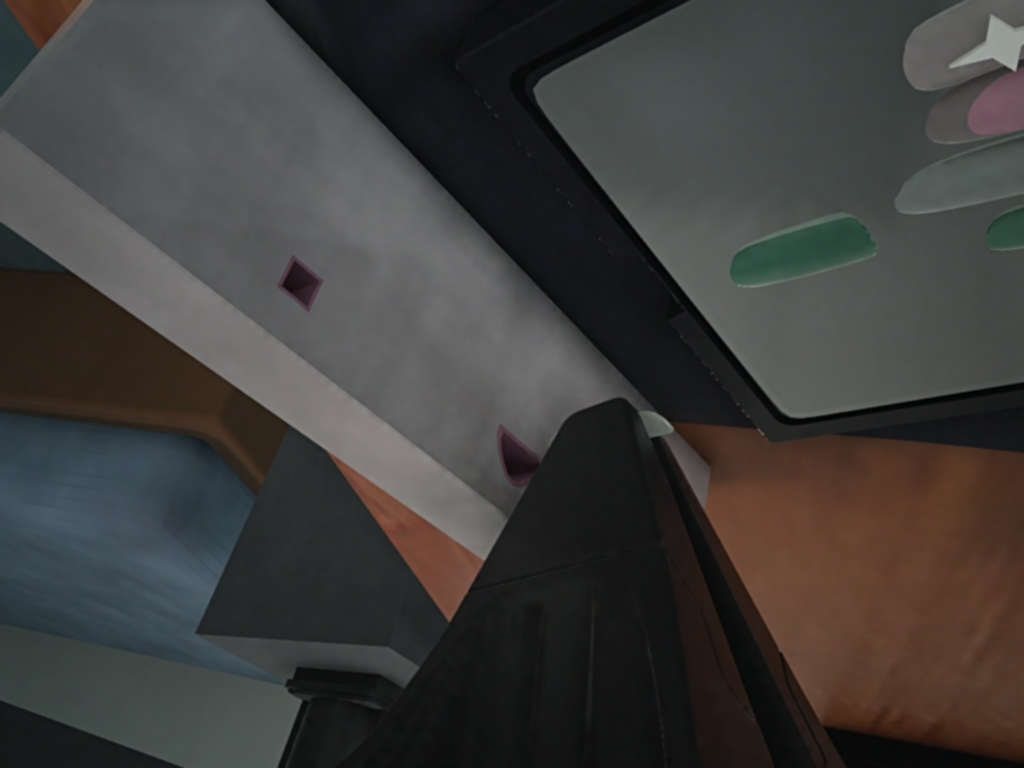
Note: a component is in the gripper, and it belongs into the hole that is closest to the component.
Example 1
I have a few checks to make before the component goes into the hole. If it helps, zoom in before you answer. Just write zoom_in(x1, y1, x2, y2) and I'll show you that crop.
zoom_in(400, 290, 720, 610)
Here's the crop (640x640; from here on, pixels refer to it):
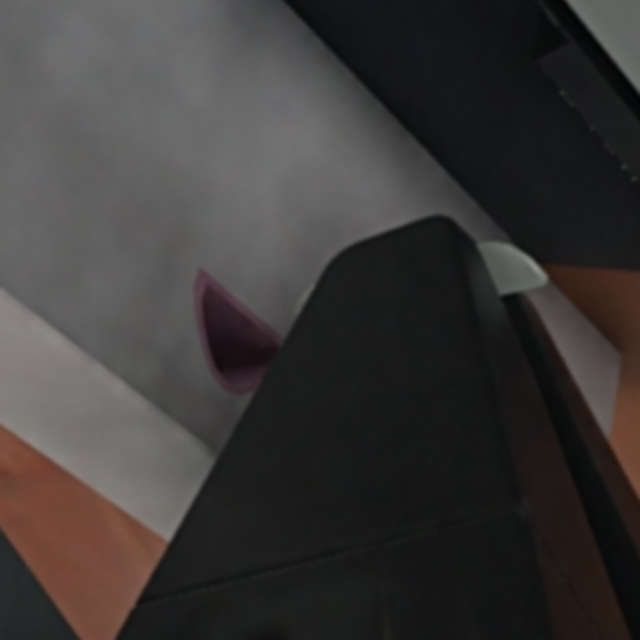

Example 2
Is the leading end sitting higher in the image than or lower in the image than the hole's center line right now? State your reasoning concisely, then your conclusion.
Leading end at [301, 314], hole at [234, 347]
Gap along the axis ≈ 7.4 mm
Pushed straight in, it lands at [231, 326]
Its miss has a component of 21.3 px up in the image
Scale that way ≈ 12.16 px/mm
Offset = 21.3 / 12.16 = 1.8 mm
Answer: Higher
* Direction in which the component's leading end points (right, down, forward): [-0.76, 0.19, 0.62]
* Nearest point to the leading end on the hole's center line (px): [305, 336]
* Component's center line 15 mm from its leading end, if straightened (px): [459, 287]
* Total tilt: 1°
